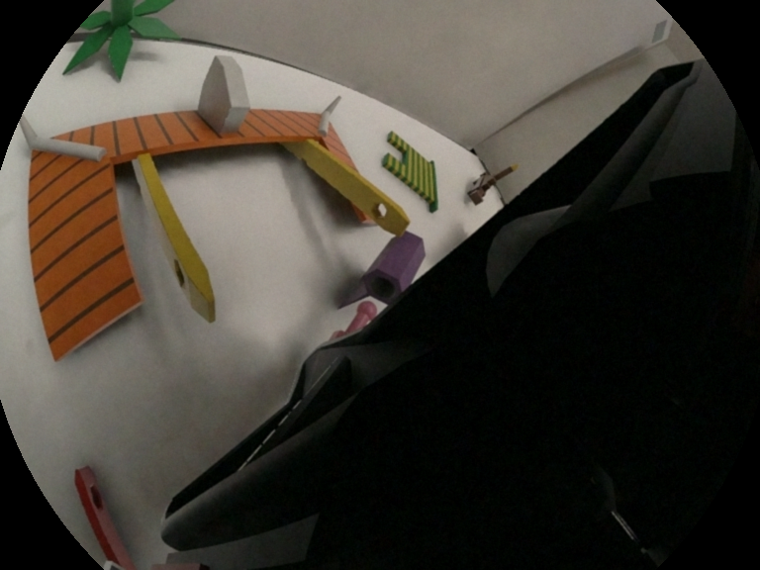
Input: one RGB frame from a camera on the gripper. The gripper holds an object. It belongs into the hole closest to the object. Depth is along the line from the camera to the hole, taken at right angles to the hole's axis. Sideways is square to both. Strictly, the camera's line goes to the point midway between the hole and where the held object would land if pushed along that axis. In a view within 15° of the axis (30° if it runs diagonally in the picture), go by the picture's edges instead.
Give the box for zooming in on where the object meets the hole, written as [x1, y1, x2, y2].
[330, 240, 430, 340]
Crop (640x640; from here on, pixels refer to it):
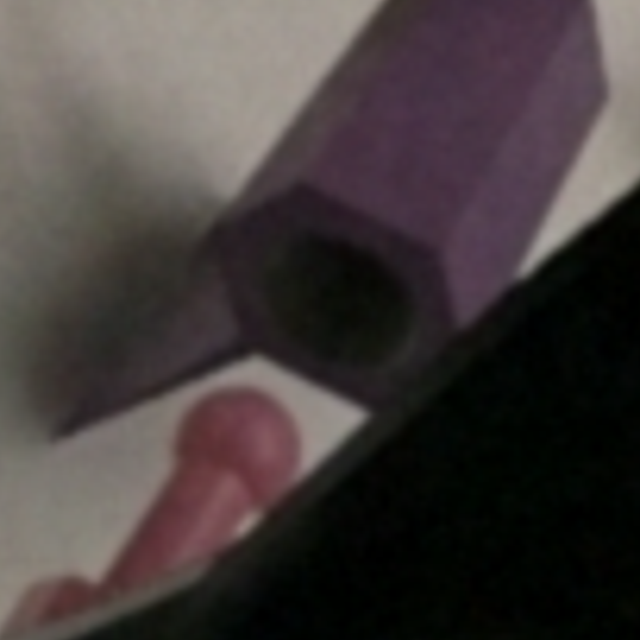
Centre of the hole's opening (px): (336, 303)
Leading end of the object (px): (266, 403)
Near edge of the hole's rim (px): (368, 253)
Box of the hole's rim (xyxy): [262, 236, 413, 366]
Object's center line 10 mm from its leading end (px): (197, 512)
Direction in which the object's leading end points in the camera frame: [0.44, -0.68, 0.59]
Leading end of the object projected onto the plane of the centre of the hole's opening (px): (296, 356)
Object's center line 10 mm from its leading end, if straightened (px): (203, 503)
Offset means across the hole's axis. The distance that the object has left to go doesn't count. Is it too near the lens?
No
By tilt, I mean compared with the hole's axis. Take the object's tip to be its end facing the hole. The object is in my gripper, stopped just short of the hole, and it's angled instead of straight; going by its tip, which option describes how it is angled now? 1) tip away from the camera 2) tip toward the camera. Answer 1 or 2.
2
